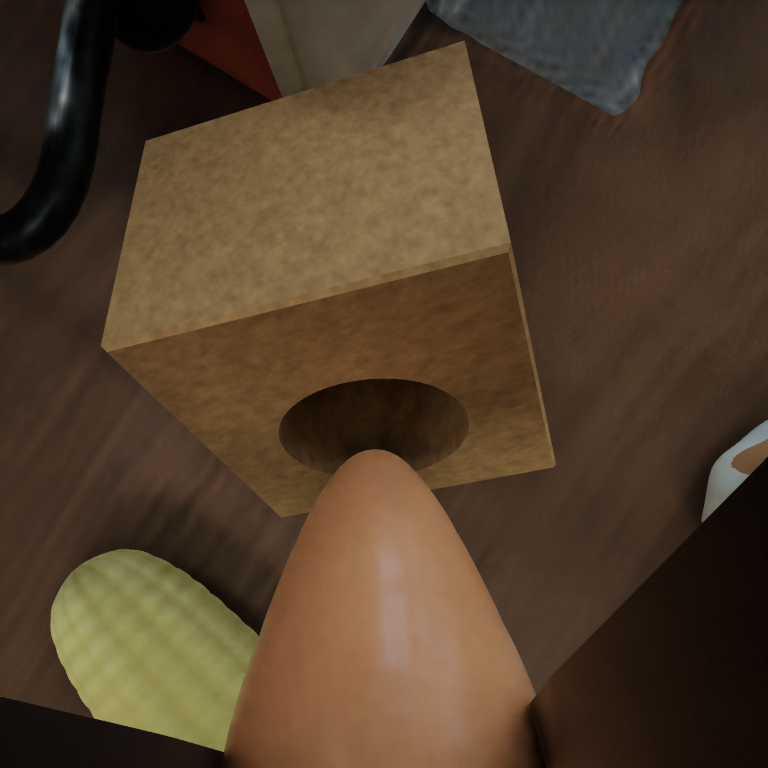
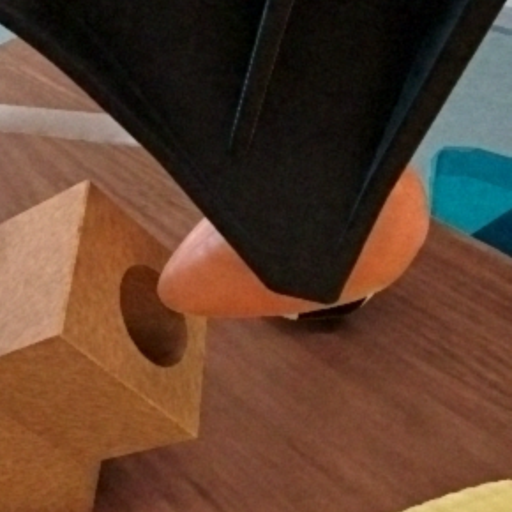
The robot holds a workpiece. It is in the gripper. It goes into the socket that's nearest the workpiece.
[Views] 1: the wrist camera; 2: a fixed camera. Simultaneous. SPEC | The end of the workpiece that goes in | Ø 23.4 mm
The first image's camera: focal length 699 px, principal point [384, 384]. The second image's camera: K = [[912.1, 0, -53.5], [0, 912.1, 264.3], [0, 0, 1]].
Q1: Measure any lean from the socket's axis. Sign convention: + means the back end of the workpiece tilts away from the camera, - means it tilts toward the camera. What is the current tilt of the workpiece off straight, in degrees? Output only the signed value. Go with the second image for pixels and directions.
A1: -2

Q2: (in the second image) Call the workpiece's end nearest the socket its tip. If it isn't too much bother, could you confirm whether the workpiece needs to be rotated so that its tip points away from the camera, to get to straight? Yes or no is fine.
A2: No

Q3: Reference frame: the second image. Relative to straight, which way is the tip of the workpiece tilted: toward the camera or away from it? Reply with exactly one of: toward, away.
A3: away

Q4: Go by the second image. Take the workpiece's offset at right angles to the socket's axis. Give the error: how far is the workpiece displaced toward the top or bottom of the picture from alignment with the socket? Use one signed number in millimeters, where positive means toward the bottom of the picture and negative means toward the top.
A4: -3 mm

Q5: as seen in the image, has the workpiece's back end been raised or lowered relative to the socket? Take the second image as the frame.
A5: it's been raised.

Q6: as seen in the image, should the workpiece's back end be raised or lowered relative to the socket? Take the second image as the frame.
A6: it should be lowered.

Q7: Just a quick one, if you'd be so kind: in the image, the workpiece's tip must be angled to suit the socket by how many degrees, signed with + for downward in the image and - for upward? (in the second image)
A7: -3°

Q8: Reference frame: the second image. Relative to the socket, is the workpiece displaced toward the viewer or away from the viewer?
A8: Toward the viewer
